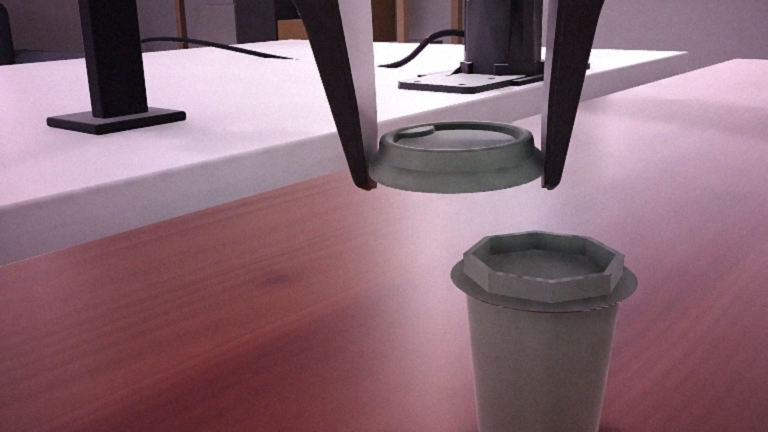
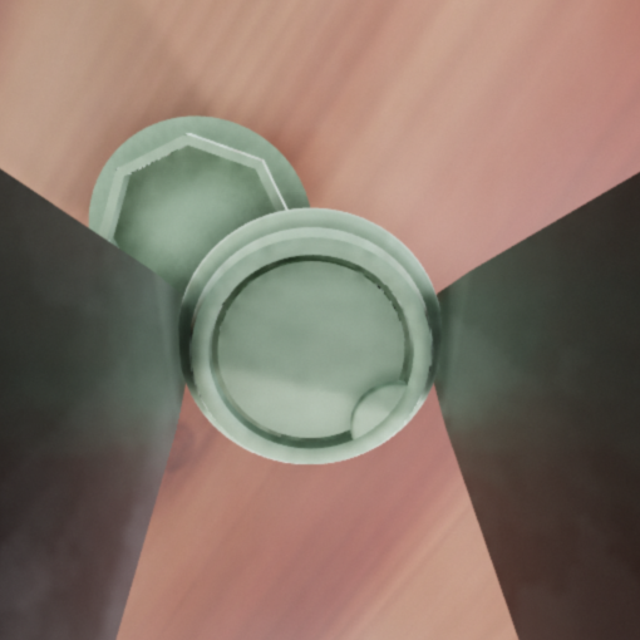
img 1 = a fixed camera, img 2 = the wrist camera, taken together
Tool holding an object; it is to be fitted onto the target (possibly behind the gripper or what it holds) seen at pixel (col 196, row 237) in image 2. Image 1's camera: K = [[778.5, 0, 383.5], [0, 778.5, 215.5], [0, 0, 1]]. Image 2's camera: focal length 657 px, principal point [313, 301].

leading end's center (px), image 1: [456, 169]
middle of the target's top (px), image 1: [542, 254]
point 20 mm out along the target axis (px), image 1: [546, 152]
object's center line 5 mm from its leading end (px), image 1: [455, 145]
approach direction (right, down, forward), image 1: [0.02, 0.96, 0.28]
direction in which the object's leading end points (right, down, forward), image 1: [0.05, 0.95, 0.30]
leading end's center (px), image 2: [310, 338]
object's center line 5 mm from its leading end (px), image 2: [311, 350]
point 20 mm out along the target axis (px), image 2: [170, 267]
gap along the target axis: 14 mm
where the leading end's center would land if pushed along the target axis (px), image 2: [310, 309]
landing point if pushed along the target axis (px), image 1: [456, 234]

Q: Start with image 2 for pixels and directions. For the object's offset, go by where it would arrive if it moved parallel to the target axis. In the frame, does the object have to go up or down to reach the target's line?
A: It has to go up in the frame.

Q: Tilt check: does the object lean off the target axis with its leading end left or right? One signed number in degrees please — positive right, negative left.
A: -1

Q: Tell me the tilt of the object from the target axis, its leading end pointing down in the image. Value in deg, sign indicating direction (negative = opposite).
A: 1

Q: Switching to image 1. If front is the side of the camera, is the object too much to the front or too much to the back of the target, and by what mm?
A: Too much to the back, 11 mm.

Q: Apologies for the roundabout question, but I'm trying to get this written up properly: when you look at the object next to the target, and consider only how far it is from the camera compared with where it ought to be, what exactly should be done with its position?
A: Move it closer to the camera
